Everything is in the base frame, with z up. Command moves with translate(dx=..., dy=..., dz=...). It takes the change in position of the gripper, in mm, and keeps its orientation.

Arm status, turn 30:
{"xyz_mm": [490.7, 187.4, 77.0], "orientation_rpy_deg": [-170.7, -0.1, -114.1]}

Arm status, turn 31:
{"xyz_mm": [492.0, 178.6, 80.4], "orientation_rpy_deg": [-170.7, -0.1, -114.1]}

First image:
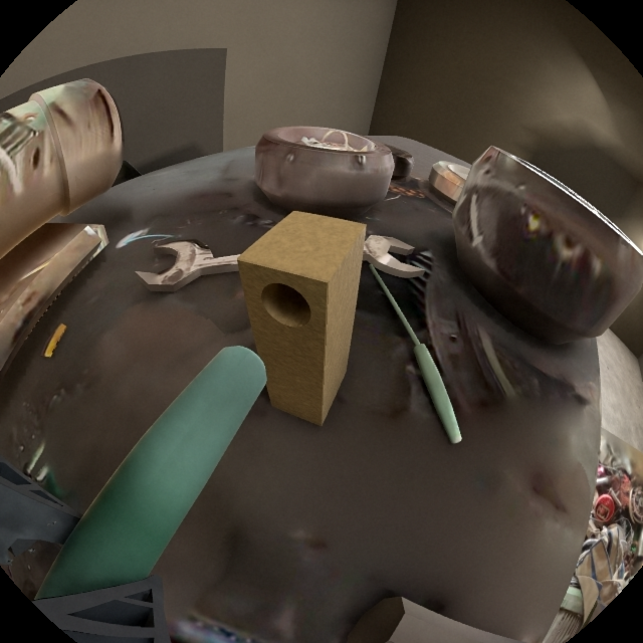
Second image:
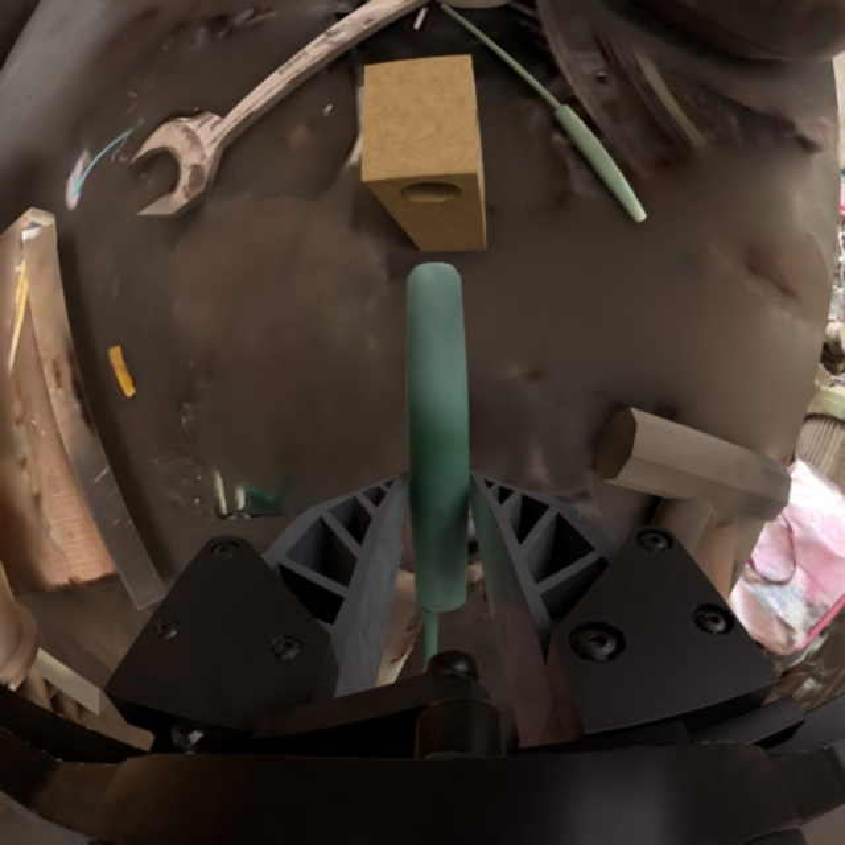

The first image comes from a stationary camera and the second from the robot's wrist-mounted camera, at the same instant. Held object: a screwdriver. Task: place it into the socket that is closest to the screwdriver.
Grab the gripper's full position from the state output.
[492.0, 178.6, 80.4]
